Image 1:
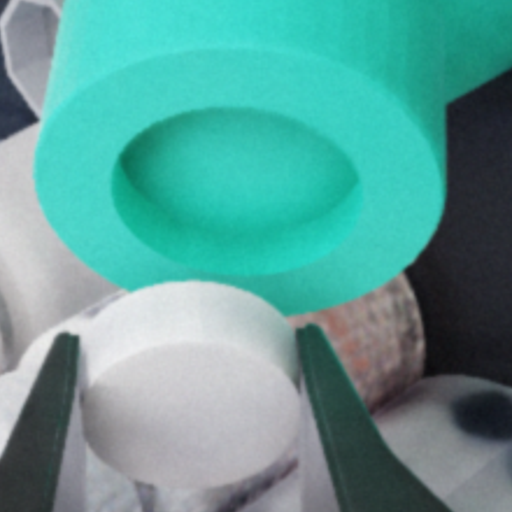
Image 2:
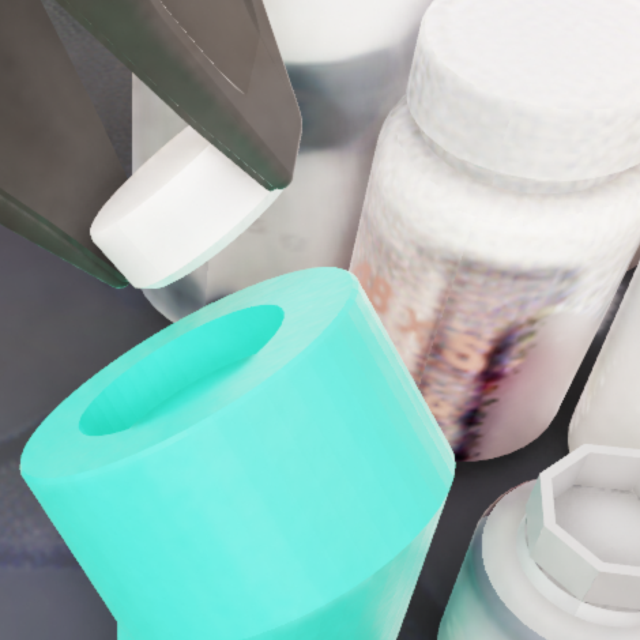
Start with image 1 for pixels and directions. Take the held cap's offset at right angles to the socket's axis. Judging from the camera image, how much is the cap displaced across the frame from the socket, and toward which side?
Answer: 4 mm toward the left
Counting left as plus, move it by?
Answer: -4 mm
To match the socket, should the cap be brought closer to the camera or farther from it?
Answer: Closer
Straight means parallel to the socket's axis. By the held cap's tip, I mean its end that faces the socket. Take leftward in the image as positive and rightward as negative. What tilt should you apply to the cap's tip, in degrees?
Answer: -6.6°
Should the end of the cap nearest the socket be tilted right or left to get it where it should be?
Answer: right
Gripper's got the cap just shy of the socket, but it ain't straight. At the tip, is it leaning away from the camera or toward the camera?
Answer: Away
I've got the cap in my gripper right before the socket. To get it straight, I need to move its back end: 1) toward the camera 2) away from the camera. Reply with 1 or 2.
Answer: 2
